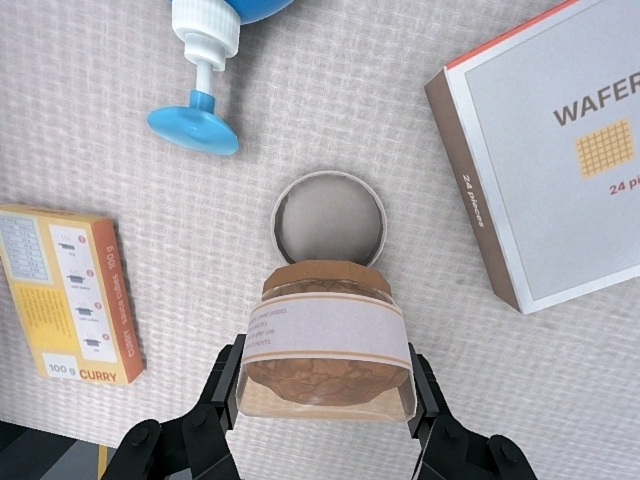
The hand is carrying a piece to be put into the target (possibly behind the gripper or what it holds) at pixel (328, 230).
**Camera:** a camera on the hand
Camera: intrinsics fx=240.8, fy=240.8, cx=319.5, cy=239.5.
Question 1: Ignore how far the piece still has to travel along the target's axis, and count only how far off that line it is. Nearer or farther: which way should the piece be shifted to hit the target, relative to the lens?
Nearer

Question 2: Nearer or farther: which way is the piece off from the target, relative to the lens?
Farther

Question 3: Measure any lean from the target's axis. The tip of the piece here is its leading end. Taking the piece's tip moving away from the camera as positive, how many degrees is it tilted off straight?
-38.9°
